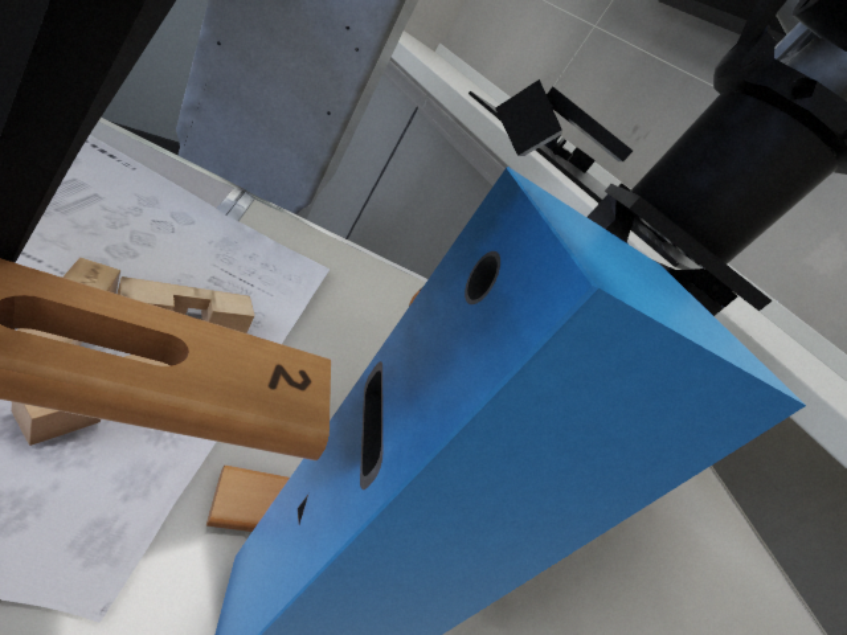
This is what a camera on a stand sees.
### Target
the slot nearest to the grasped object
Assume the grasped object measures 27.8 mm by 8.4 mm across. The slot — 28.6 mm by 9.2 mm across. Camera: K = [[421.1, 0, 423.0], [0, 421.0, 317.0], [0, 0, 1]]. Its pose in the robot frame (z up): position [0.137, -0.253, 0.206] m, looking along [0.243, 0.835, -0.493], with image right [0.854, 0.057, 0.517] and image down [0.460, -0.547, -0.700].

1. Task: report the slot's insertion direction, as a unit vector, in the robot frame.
[0.99, 0.15, 0.00]
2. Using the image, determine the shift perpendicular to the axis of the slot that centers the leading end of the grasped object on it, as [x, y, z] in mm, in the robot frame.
[0.2, -1.2, 2.1]
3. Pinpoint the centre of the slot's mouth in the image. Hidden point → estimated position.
[372, 418]
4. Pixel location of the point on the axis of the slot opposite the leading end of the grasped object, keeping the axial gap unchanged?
[326, 404]
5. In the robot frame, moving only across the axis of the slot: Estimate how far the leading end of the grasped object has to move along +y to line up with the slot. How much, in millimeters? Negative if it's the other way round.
-1.2
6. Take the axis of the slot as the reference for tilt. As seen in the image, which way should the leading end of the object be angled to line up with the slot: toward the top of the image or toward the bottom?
bottom
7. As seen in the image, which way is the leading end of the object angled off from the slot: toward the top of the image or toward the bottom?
top
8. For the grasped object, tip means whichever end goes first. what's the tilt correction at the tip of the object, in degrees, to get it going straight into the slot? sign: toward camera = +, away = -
+2.5°
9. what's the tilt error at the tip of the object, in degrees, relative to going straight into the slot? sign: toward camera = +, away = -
-2.5°
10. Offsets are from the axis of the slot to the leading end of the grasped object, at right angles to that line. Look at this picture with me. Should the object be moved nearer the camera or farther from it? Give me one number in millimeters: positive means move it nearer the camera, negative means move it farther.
+2.4 mm
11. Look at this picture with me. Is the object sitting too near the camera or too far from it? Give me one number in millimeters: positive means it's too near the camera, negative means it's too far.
-2.4 mm
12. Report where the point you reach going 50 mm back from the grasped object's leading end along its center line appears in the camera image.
[70, 341]
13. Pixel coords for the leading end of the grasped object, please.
[323, 405]
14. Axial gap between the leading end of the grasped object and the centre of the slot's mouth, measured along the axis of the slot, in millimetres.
12.0 mm
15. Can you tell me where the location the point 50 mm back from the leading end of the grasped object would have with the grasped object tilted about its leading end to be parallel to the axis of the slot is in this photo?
[80, 329]
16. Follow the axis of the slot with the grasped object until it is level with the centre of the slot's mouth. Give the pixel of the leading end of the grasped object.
[368, 419]
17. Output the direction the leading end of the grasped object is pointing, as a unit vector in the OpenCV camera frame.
[0.85, 0.33, 0.42]
